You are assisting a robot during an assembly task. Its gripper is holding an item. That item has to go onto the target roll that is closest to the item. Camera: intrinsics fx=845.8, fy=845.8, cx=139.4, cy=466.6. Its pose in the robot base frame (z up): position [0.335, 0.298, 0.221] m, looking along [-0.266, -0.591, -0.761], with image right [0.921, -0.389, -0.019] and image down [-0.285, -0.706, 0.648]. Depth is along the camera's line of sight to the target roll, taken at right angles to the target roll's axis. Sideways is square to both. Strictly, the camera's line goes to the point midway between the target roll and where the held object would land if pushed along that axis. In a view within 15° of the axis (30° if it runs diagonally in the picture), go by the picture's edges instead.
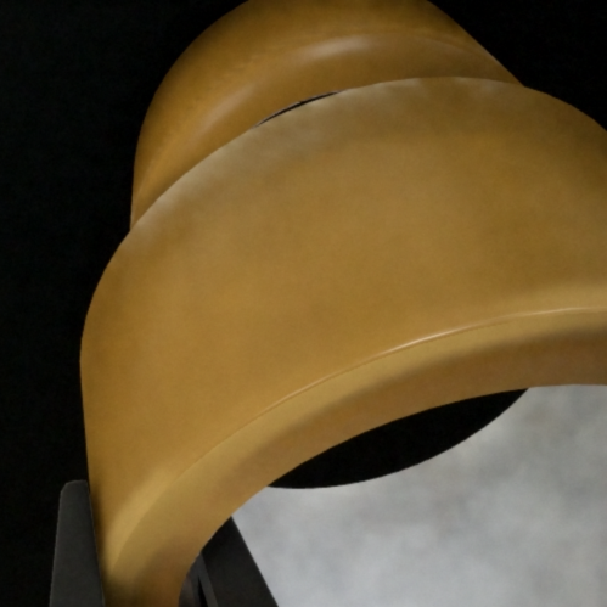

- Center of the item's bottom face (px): (356, 351)
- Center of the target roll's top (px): (342, 263)
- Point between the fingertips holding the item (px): (133, 483)
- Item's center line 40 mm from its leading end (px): (431, 540)
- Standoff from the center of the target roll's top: 48.7 mm
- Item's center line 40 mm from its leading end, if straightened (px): (408, 511)
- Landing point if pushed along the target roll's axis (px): (316, 228)

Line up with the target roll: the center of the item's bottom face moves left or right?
Right

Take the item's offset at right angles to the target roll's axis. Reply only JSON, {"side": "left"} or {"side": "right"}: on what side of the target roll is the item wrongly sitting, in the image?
{"side": "left"}

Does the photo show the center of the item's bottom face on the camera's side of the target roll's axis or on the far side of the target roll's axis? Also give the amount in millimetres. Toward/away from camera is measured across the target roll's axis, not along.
Camera's side, 10.3 mm

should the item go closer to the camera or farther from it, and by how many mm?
farther from the camera, 10.3 mm

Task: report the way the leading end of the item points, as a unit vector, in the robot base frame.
[-0.05, 0.19, -0.98]

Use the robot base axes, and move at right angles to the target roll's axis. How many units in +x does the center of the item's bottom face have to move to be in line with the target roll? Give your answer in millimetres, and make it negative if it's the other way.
+3.1

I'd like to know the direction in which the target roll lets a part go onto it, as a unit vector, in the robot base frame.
[0.00, 0.00, -1.00]

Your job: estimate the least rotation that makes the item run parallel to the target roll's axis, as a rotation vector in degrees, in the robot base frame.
[-11, -3, 0]

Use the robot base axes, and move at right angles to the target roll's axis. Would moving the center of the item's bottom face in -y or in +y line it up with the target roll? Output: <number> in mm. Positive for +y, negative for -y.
-10.2

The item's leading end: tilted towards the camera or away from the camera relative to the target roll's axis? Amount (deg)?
Towards, 11 degrees
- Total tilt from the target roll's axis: 11 degrees
